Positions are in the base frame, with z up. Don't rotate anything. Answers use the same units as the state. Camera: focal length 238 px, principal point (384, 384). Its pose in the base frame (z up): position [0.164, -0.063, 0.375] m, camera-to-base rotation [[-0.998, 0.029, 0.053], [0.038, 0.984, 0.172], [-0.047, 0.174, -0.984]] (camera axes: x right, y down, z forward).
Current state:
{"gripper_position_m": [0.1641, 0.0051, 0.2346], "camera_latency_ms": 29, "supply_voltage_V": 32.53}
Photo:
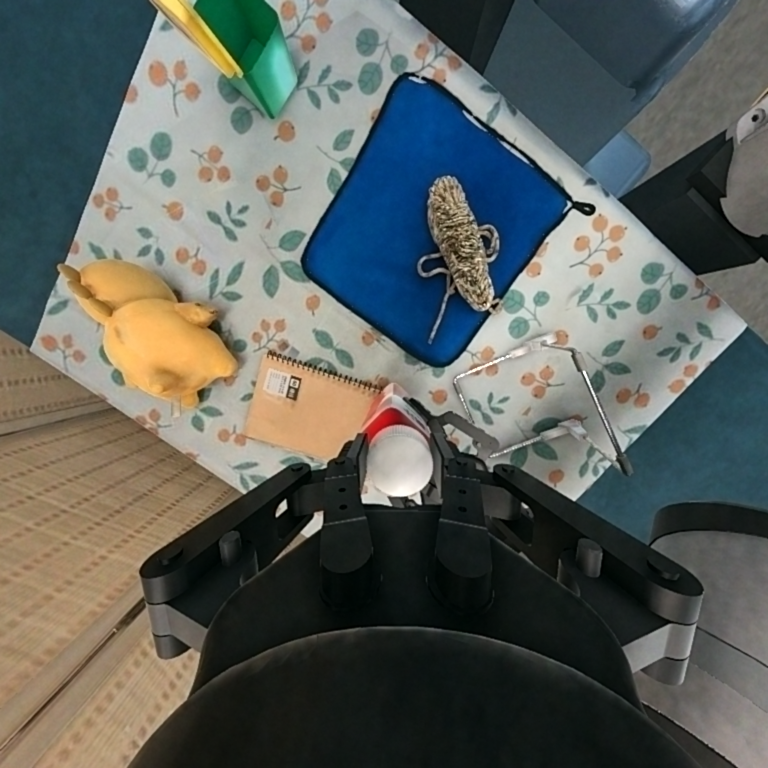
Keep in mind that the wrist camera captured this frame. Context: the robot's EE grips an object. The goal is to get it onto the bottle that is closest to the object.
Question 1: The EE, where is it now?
[0.1641, 0.0051, 0.2346]
